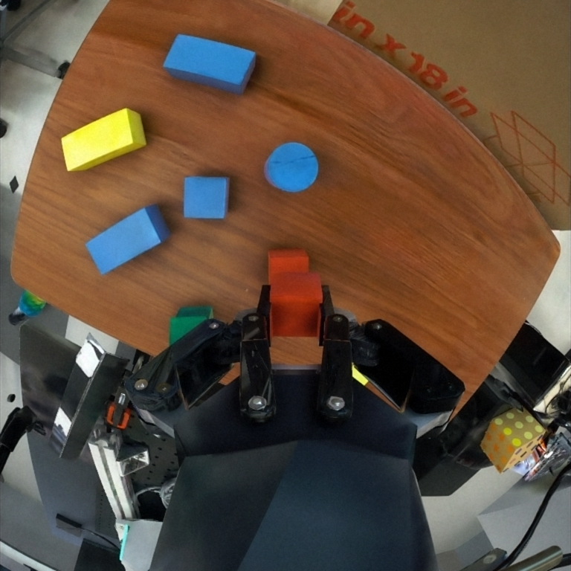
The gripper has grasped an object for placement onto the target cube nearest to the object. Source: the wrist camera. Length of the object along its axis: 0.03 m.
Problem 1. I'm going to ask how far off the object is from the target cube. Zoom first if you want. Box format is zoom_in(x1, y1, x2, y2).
zoom_in(250, 230, 350, 330)
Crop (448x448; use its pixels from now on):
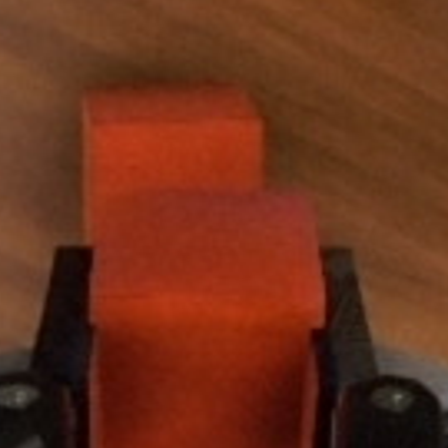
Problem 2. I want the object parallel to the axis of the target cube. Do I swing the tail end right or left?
Right
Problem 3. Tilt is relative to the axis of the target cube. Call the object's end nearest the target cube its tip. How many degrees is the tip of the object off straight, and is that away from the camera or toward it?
6°, toward the camera
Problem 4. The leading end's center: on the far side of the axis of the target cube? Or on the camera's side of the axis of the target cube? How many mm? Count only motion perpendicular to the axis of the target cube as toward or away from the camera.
1 mm to the far side
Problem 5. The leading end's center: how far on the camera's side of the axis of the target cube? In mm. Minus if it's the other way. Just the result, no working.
-1
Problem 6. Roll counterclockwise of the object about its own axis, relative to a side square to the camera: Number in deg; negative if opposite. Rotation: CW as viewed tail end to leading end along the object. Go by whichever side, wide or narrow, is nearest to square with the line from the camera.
-2
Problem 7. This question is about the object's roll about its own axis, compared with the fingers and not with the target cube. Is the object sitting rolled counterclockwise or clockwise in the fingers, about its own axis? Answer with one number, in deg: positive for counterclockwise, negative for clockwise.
-1
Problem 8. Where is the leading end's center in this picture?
(203, 275)
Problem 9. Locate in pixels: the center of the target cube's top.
(178, 207)
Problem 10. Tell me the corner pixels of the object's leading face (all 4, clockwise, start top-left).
(102, 185), (308, 189), (296, 357), (105, 354)
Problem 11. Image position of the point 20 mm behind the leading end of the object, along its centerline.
(204, 351)
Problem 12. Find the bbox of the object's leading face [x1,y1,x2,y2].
[102, 185, 308, 357]
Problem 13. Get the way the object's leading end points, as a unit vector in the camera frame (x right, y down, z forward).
[0.02, -0.49, 0.87]
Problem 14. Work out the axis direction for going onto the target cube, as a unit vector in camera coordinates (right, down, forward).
[-0.11, -0.36, 0.93]
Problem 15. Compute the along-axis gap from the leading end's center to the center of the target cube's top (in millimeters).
28
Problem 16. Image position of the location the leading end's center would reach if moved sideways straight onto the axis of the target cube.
(201, 270)
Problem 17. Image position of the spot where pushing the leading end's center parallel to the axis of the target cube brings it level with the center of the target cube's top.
(179, 211)
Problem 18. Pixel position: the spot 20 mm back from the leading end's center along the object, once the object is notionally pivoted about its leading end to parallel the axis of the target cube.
(224, 331)
